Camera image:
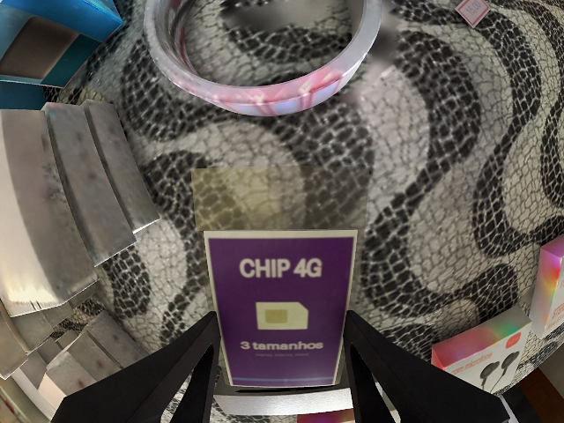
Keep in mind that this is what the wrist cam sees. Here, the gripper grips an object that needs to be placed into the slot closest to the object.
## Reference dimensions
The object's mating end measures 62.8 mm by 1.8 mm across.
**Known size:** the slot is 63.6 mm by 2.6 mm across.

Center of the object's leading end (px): (282, 386)
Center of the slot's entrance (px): (283, 390)
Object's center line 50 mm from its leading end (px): (281, 320)
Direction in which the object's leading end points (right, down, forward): [0.01, 0.96, 0.27]
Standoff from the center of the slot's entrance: 15.3 mm
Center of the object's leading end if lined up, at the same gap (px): (277, 375)
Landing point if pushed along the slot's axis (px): (288, 400)
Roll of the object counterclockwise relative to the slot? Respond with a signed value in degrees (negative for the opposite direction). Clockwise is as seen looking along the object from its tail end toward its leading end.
5
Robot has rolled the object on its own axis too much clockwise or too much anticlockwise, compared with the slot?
anticlockwise
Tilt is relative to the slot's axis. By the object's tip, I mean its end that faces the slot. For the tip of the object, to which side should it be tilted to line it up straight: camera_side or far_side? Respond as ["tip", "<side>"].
["tip", "camera_side"]
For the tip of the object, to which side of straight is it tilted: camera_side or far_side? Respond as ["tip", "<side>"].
["tip", "far_side"]
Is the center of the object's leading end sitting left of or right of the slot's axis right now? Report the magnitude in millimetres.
Right, 0.2 mm
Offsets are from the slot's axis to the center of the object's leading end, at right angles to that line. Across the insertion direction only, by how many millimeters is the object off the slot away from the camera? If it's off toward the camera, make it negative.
-9.5 mm
